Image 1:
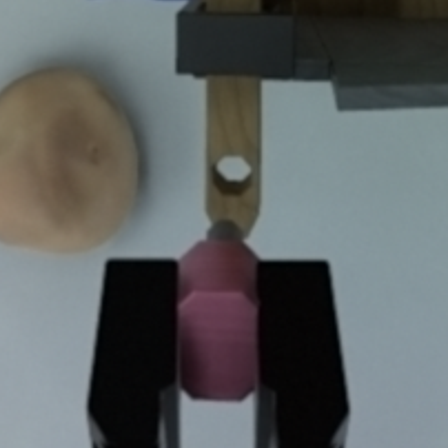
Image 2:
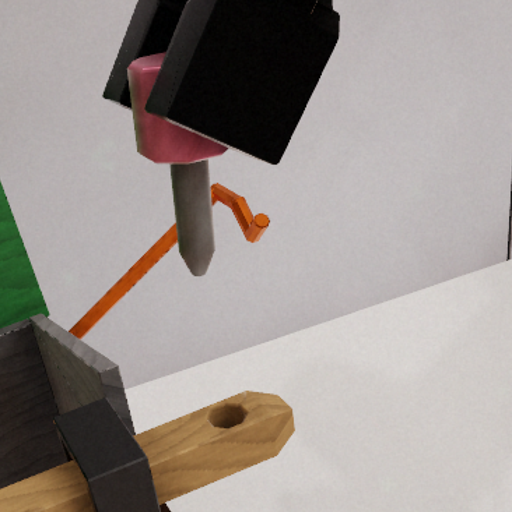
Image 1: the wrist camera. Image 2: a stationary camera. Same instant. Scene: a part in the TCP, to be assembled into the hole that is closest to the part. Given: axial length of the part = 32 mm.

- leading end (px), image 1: (226,226)
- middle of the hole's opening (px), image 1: (232,175)
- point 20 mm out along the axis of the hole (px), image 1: (224,212)
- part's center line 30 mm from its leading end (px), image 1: (217,338)
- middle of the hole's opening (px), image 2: (226,415)
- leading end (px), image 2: (199,274)
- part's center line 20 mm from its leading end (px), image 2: (187,144)
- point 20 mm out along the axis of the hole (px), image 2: (209,314)
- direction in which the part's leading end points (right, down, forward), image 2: [0.15, 0.87, 0.48]
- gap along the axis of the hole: 27 mm
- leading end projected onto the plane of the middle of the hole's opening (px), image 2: (223,414)
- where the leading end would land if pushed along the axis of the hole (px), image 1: (236,174)
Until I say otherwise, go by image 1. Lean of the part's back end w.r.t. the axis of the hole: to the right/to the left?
right
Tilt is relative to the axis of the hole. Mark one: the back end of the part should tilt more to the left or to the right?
left
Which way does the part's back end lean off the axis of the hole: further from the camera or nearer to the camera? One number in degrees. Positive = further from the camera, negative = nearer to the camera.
5
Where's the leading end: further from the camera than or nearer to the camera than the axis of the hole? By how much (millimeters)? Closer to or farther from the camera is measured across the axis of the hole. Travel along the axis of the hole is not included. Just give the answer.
0 mm
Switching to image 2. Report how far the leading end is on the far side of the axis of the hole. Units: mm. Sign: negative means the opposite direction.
0
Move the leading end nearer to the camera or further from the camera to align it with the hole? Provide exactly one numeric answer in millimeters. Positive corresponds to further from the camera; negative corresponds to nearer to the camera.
0
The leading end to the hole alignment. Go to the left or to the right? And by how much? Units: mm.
0 mm
